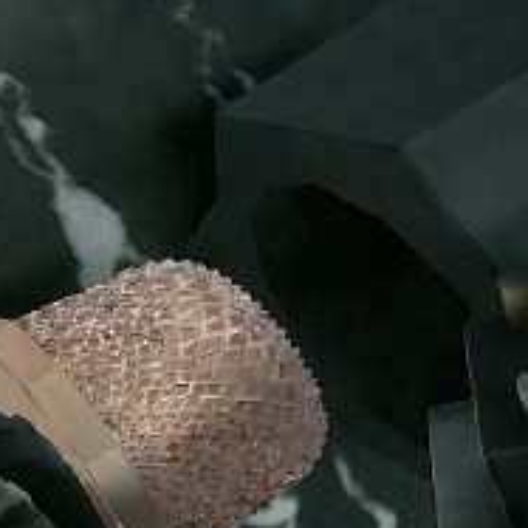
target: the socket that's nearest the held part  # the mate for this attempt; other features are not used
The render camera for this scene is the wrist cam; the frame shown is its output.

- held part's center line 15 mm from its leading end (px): (168, 397)
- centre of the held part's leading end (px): (259, 344)
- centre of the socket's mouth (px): (368, 322)
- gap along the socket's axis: 17.4 mm
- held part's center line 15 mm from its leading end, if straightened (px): (168, 397)
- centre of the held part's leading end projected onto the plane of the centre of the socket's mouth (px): (369, 280)
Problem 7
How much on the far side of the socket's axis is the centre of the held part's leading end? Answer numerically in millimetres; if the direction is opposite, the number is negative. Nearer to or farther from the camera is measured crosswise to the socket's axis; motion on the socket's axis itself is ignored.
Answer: -9.4
